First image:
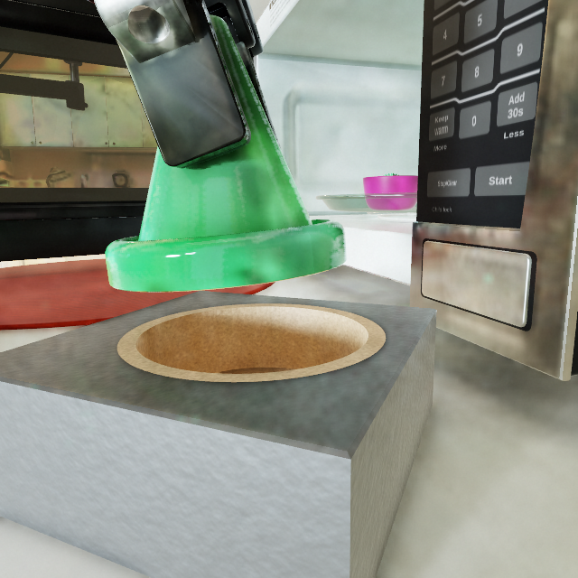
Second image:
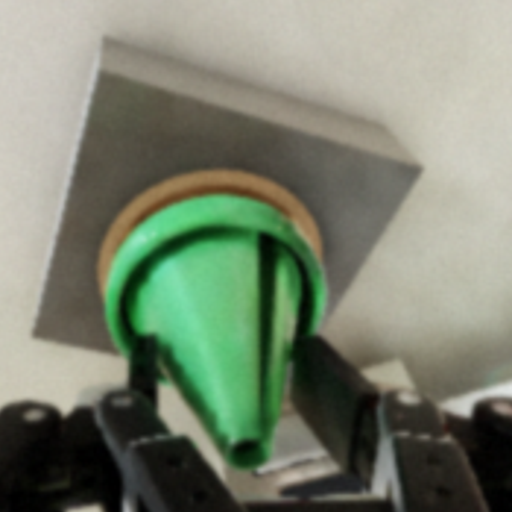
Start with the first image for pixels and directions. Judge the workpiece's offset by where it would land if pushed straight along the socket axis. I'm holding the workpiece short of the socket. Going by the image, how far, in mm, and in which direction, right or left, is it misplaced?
6.2 mm, left

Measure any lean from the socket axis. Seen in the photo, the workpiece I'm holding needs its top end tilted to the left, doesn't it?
No
